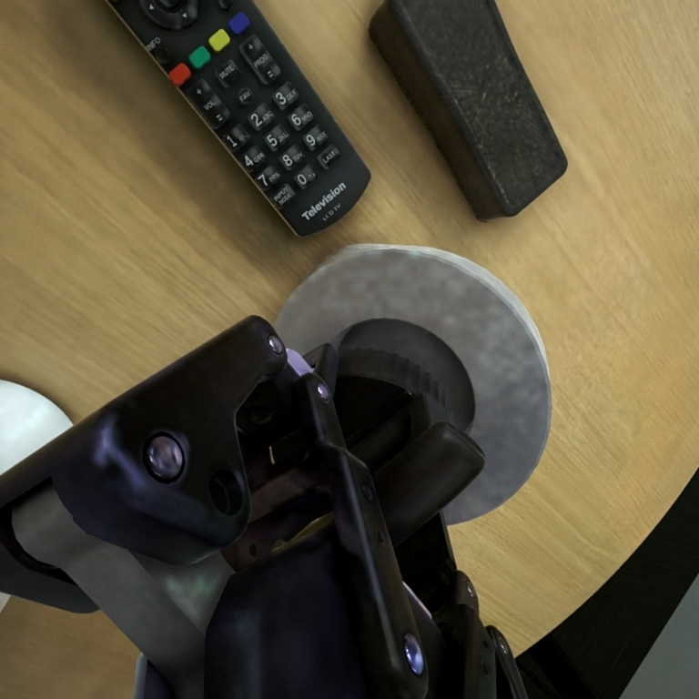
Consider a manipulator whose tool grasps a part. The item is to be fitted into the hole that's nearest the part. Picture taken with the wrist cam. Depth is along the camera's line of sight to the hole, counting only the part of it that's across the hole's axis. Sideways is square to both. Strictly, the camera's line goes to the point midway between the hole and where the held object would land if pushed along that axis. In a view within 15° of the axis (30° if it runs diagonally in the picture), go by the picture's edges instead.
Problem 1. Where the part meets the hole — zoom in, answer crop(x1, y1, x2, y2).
crop(210, 250, 560, 600)
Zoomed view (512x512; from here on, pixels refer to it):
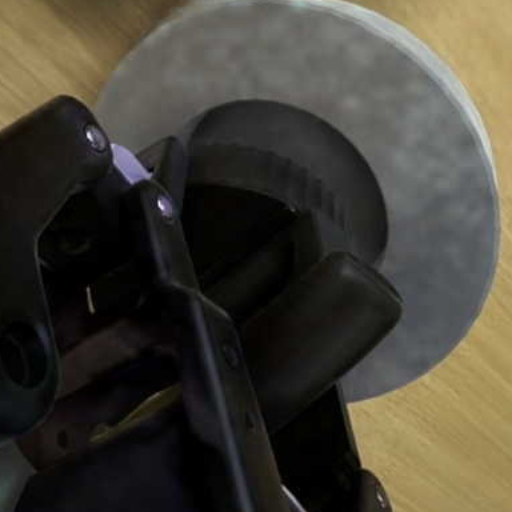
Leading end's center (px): [229, 253]
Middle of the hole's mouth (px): [261, 218]
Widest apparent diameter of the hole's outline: 247 px
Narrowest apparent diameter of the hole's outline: 214 px
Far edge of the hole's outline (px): [198, 293]
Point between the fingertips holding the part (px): [227, 256]
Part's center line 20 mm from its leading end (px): [220, 299]
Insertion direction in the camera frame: [0.39, -0.27, 0.88]
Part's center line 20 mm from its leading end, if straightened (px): [200, 287]
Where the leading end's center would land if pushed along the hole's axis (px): [241, 239]
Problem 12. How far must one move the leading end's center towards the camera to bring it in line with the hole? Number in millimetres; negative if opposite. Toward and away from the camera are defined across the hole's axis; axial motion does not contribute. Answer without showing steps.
9.5
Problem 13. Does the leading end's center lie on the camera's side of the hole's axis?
No
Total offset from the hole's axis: 9.5 mm
